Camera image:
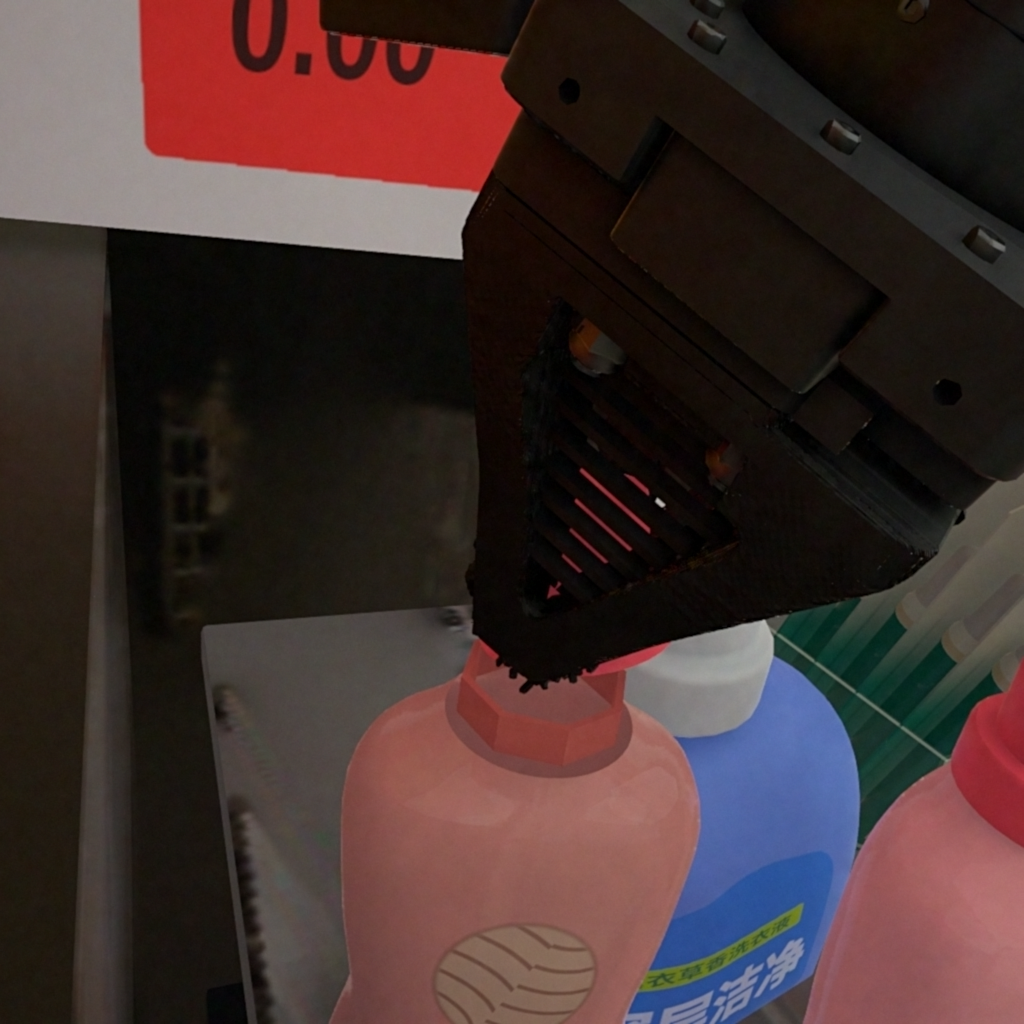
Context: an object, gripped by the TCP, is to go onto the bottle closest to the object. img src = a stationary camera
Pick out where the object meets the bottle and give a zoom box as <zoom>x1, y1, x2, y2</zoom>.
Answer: <zoom>430, 430, 750, 750</zoom>
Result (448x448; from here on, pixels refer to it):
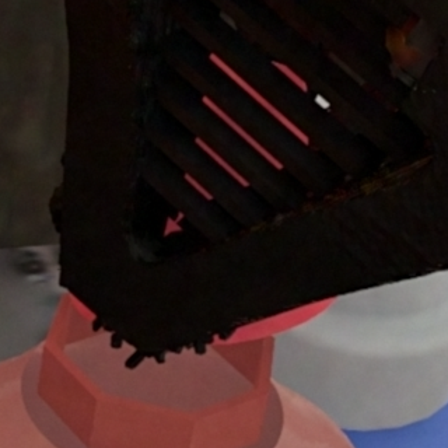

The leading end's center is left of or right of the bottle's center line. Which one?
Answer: Right

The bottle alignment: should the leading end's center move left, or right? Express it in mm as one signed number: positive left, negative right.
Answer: +4.0

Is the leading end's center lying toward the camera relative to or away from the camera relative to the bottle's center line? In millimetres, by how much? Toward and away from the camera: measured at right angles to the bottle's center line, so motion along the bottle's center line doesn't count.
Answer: 9.7 mm away

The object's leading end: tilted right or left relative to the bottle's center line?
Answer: Right

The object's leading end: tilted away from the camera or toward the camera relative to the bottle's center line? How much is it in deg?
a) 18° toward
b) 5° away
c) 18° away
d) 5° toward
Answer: d

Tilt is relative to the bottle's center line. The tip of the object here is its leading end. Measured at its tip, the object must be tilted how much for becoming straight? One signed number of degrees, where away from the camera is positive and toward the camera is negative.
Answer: +5°

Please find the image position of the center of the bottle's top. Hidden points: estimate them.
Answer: [161, 341]

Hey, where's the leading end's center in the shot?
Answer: [205, 276]

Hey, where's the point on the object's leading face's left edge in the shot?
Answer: [70, 277]

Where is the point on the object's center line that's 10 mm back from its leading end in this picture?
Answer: [201, 207]

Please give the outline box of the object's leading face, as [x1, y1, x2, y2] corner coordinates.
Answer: [69, 218, 345, 345]

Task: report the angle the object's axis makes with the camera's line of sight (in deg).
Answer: 63

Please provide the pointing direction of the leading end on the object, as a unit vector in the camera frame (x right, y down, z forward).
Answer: [0.08, 0.94, 0.34]

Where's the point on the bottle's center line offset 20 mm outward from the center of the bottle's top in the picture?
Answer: [186, 208]

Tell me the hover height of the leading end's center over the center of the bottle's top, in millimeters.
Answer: 4.8

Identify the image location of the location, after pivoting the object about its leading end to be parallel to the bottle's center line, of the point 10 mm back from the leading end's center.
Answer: [218, 211]

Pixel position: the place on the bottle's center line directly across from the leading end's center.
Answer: [167, 310]

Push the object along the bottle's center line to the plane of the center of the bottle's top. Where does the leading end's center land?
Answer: [199, 305]
